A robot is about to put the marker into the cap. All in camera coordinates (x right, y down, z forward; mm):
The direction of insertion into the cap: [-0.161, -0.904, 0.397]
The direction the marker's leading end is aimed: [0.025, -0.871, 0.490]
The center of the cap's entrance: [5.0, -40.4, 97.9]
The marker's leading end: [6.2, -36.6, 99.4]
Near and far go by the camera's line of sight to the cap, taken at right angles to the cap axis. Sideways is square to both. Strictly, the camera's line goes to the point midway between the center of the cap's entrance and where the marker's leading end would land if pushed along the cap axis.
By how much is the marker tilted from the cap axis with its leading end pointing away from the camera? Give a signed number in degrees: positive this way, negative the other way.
8.0
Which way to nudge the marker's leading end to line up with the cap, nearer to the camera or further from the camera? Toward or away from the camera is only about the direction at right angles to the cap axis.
Nearer
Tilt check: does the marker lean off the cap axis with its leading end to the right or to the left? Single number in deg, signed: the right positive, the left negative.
9.0
